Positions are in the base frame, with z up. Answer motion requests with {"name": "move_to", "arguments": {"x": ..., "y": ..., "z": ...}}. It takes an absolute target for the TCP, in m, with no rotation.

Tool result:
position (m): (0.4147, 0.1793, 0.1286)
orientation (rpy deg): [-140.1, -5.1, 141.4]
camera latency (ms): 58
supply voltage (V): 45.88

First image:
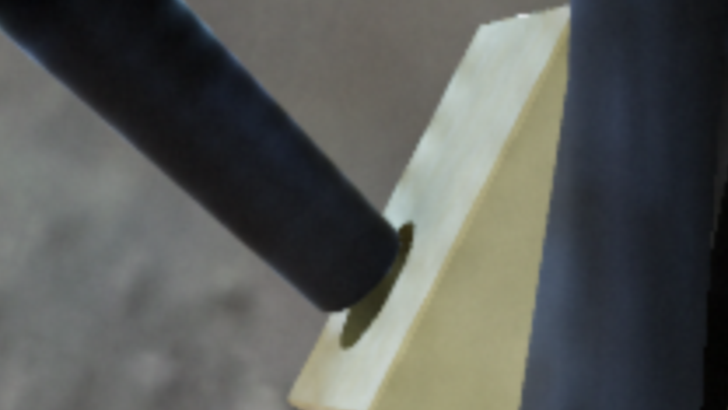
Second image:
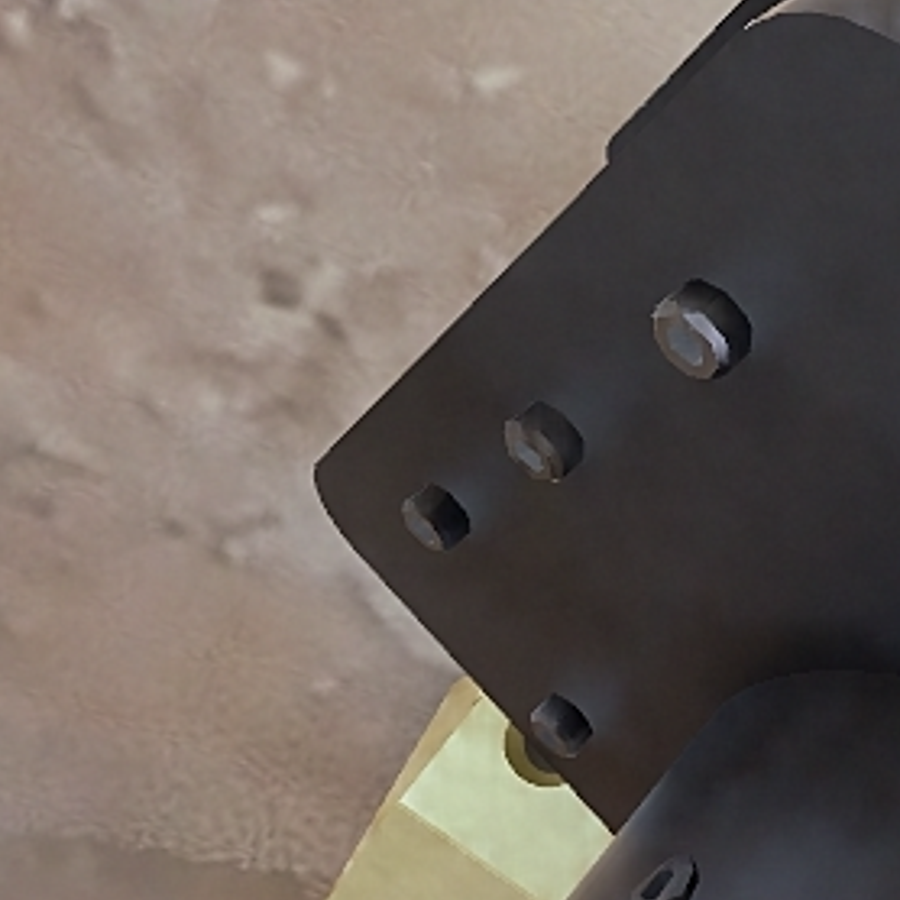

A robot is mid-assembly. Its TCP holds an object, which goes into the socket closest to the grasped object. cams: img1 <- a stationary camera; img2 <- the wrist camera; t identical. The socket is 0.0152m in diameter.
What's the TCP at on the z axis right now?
0.1286

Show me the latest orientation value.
[-140.1, -5.1, 141.4]
